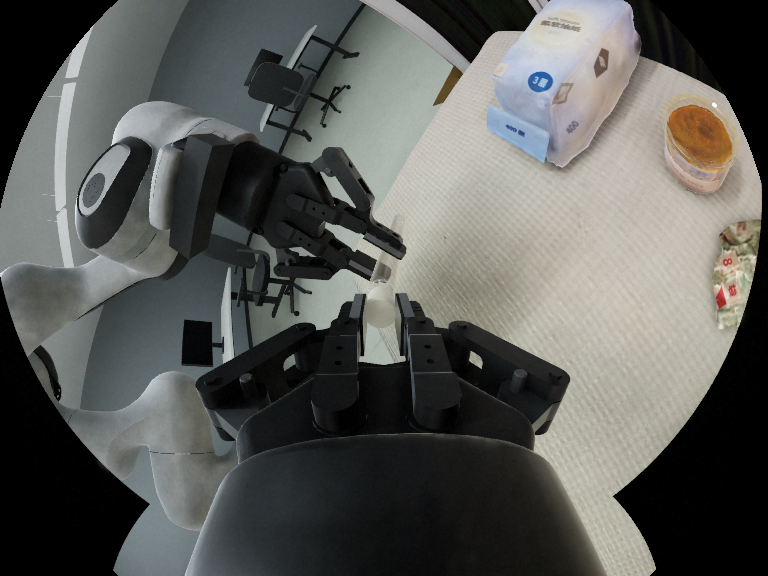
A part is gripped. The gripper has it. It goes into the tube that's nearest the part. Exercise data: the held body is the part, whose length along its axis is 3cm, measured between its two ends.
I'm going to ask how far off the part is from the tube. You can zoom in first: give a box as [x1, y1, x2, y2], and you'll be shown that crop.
[330, 250, 430, 350]
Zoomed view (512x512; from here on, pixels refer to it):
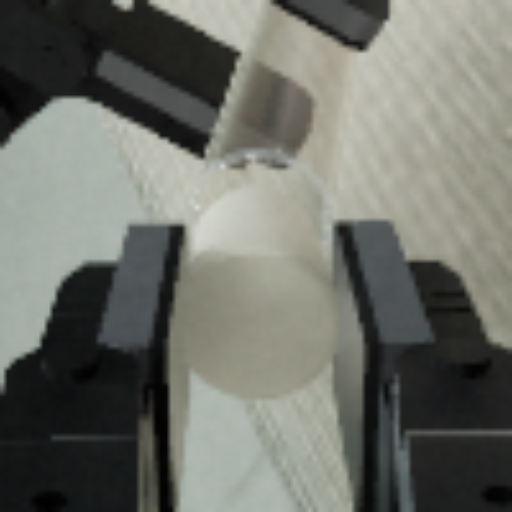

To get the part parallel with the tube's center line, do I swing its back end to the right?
No

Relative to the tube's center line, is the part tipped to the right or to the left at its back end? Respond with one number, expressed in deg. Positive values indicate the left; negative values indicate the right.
-5.4

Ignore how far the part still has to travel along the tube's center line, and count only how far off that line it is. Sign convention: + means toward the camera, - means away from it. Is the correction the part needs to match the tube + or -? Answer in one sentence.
The correction is +.

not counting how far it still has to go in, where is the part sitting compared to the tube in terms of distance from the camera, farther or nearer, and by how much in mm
farther, 1.6 mm

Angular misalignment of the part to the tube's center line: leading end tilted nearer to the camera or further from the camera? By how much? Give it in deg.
Further, 13.4°

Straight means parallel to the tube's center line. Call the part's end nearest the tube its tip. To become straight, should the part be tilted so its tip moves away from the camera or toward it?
It should be tilted so its tip moves toward the camera.

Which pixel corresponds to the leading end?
[255, 241]

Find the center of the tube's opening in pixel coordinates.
[261, 217]

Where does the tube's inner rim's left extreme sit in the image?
[198, 201]

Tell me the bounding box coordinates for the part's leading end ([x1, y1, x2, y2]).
[194, 183, 315, 298]

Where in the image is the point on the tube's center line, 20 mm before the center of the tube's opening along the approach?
[241, 297]

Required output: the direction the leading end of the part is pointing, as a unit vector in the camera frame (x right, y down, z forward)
[-0.03, -0.30, 0.95]

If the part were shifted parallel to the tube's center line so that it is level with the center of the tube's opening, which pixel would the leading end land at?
[259, 227]

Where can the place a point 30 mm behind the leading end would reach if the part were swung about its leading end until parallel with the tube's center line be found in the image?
[221, 373]

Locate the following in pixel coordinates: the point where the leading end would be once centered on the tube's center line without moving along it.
[257, 231]
